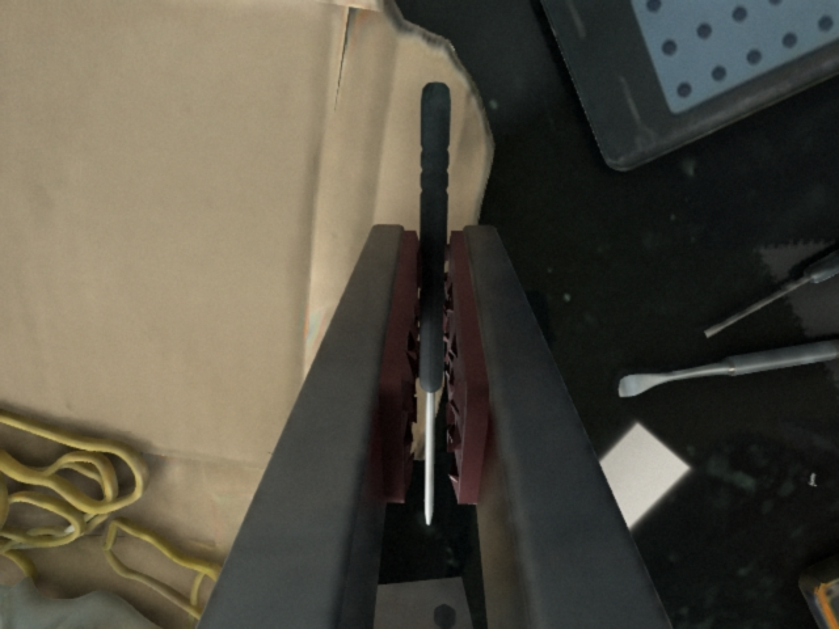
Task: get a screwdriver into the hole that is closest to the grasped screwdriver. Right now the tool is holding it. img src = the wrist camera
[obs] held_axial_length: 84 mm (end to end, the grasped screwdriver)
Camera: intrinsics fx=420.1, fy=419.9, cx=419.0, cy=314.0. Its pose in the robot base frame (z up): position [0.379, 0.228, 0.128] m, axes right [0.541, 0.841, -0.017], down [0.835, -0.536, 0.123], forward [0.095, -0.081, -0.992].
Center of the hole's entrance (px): (444, 616)
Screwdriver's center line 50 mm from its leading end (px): (431, 297)
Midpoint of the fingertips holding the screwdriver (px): (432, 273)
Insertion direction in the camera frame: [-0.06, 0.91, 0.41]
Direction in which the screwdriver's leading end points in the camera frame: [0.00, 0.95, 0.30]
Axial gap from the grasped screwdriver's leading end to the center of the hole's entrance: 25 mm
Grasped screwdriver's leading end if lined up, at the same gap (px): (454, 542)
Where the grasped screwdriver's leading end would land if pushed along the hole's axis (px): (421, 596)
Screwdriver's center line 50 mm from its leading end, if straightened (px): (448, 309)
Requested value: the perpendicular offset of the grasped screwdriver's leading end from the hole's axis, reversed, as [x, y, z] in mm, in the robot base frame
[4.2, 3.6, 3.9]
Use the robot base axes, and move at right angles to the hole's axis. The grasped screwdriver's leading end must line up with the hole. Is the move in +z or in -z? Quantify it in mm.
+z, 4 mm
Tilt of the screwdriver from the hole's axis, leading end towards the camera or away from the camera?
Towards
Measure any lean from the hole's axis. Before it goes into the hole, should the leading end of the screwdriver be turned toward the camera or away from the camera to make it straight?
away
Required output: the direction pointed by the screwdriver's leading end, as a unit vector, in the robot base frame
[0.82, -0.54, -0.18]
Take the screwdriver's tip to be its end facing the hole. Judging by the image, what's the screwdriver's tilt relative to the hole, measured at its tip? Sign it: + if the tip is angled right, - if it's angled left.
3.8°
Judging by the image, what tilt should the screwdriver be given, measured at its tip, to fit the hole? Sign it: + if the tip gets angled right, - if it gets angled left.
-3.8°
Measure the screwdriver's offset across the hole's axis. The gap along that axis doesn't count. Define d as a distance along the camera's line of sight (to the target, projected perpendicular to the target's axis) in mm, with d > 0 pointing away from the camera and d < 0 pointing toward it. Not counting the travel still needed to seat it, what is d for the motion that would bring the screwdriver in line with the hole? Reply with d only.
-4
